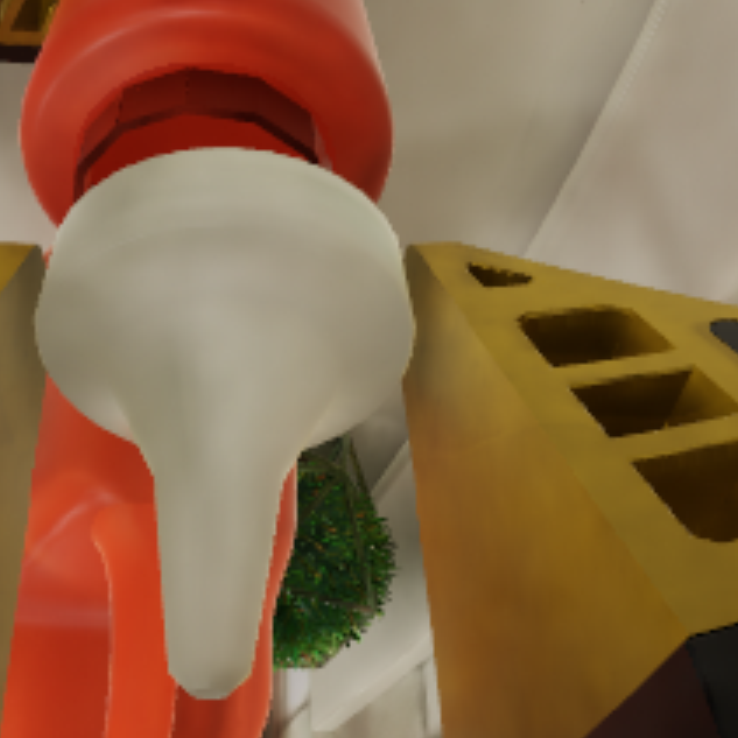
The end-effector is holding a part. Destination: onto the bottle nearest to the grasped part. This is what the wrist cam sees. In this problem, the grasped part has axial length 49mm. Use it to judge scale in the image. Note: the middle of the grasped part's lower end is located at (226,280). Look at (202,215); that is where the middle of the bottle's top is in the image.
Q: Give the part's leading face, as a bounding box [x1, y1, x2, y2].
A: [52, 140, 400, 388]
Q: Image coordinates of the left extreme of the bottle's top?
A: (69,209)
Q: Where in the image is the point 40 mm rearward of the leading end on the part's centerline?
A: (212,595)
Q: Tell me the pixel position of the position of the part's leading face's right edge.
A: (400,282)
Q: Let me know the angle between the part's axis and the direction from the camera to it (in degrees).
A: 44.5°
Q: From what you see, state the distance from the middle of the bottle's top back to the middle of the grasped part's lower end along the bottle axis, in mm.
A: 15 mm
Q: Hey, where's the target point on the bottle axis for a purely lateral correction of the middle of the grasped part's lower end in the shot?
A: (198,295)
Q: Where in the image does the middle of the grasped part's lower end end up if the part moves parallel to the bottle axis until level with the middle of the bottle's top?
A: (227,200)
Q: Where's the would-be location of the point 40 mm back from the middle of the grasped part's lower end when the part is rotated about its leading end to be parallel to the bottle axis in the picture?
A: (221,597)
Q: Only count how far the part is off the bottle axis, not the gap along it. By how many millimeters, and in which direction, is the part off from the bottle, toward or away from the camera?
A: 3 mm toward the camera
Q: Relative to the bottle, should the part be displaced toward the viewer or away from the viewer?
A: Away from the viewer
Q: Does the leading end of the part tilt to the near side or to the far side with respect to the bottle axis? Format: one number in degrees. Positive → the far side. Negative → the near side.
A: 0.6
